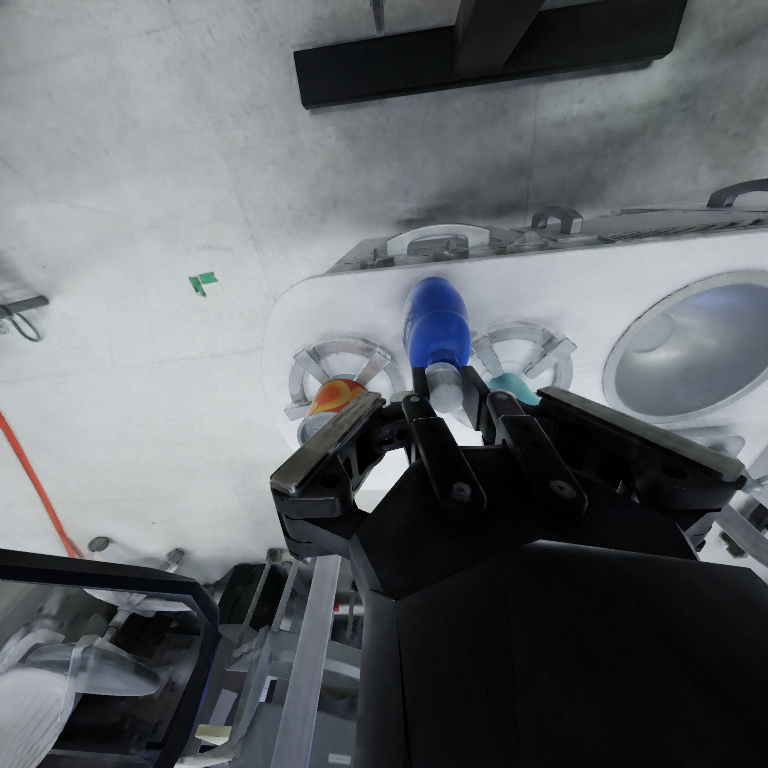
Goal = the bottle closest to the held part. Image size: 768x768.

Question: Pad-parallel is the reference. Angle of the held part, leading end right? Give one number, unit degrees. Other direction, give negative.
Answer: 1
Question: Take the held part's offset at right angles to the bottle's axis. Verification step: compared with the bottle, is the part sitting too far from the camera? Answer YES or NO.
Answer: YES
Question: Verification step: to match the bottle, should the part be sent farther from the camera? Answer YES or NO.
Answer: NO
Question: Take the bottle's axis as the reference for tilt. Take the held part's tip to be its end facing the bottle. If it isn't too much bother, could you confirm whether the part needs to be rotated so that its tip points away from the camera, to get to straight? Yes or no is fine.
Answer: No
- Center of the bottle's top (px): (444, 370)
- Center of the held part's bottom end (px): (440, 380)
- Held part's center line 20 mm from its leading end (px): (445, 395)
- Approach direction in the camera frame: [0.06, -0.53, 0.85]
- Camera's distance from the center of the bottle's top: 18.1 cm
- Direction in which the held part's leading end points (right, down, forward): [0.03, -0.44, 0.90]
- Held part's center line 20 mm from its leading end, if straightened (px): (443, 398)
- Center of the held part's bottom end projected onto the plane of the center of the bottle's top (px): (439, 377)
